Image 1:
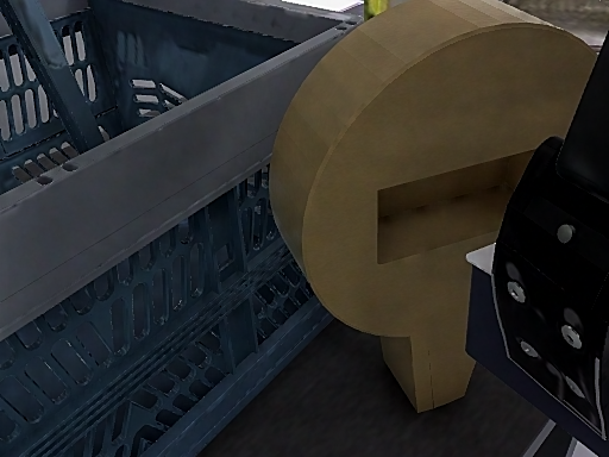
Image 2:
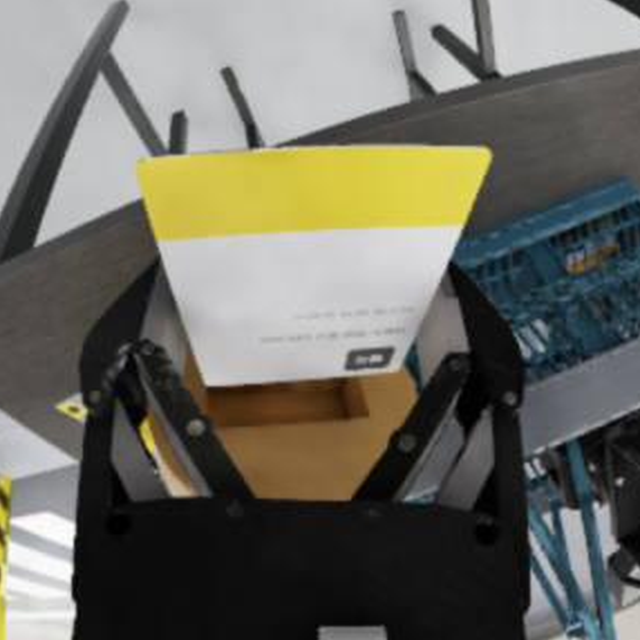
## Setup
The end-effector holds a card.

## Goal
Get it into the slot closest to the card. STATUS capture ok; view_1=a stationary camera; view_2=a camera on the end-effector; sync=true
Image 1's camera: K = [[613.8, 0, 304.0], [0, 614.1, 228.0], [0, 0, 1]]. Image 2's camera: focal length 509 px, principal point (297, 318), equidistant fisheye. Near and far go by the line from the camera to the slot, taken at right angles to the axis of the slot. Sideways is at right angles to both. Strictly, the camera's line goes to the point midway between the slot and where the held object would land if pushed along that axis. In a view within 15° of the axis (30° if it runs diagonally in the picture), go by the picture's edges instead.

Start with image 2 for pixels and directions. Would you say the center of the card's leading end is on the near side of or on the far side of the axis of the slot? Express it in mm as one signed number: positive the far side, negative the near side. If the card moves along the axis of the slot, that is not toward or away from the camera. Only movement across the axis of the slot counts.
-4
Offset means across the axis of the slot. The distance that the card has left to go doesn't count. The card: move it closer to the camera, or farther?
Farther
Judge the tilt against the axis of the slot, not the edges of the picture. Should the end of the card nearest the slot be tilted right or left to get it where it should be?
left
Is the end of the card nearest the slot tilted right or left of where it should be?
right
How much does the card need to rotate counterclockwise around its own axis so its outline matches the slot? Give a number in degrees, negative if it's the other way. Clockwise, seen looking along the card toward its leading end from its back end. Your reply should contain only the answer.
3
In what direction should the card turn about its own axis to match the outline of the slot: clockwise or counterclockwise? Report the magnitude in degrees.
Counterclockwise, 3°
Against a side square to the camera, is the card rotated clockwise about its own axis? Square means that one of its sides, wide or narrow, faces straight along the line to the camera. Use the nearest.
No
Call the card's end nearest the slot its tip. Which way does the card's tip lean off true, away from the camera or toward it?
Away
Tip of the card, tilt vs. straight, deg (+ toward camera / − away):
-12°
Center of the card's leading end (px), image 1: (553, 265)
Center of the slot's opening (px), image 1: (469, 203)
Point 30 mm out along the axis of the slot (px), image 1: (523, 254)
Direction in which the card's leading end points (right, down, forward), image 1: [-0.47, -0.37, 0.80]
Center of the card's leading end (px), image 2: (299, 342)
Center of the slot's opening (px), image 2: (286, 392)
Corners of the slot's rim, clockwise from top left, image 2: (203, 366), (355, 360), (370, 417), (207, 429)
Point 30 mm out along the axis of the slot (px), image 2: (295, 352)
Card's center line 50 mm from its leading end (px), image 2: (302, 262)
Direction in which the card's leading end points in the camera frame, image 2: [-0.02, 0.51, 0.86]
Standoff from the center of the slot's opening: 41 mm
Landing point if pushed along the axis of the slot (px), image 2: (285, 401)
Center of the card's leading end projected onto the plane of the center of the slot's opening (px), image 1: (473, 193)
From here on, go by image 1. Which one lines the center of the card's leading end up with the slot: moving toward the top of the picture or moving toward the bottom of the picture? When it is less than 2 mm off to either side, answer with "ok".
Down
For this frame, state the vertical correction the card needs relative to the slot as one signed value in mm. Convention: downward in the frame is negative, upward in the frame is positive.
-3 mm
